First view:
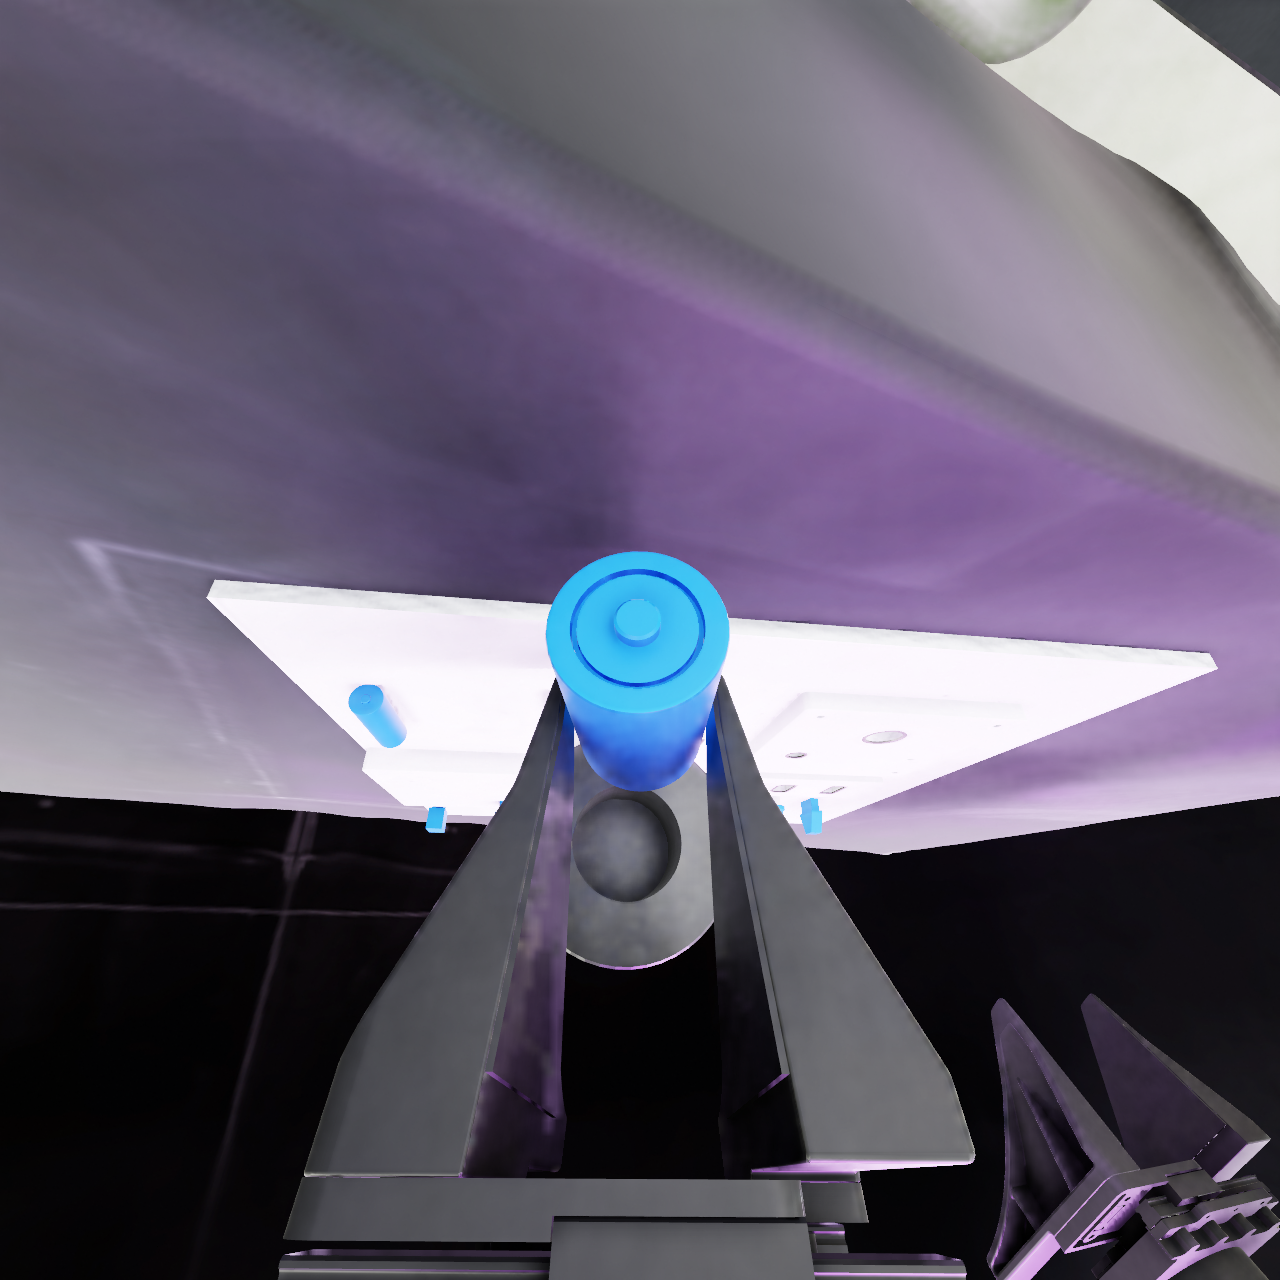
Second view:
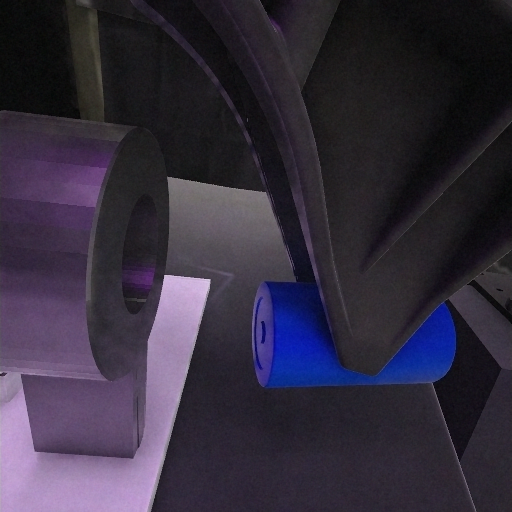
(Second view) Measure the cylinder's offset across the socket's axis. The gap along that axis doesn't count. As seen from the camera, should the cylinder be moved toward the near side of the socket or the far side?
near
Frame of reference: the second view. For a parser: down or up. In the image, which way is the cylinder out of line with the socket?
down
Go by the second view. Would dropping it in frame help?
No
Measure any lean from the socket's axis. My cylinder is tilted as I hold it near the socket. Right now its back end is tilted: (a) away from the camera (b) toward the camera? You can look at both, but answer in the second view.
a
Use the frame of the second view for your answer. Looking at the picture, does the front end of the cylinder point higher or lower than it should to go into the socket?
lower
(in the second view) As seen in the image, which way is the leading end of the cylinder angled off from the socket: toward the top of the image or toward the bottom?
bottom
